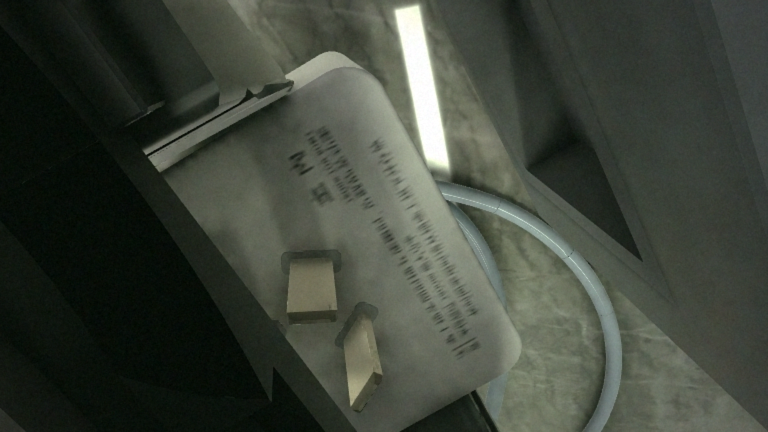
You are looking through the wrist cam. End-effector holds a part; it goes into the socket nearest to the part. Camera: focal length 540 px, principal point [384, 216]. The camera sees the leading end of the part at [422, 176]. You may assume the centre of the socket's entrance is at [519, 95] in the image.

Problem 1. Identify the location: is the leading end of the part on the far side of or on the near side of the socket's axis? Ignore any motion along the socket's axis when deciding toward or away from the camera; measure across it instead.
near side

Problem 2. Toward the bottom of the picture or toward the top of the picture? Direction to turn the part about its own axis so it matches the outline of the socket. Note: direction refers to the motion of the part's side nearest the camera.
down

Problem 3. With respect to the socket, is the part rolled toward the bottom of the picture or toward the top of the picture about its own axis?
up

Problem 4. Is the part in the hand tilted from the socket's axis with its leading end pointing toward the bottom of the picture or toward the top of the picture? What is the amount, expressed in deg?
1 degree down

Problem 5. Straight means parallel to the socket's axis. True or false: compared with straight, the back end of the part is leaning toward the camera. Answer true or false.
true

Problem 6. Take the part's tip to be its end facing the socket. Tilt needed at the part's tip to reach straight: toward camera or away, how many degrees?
Toward, 2°

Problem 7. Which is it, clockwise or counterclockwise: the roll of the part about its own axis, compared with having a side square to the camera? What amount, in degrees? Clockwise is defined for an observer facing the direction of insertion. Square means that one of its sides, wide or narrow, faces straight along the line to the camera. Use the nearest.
19 degrees clockwise

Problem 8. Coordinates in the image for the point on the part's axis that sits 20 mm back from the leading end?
[339, 224]

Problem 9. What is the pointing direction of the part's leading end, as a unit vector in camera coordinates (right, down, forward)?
[0.86, -0.50, -0.05]

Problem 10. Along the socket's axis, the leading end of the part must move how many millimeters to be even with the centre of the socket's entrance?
26.8 mm

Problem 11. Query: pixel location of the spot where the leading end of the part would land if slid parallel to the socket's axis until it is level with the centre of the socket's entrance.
[536, 107]
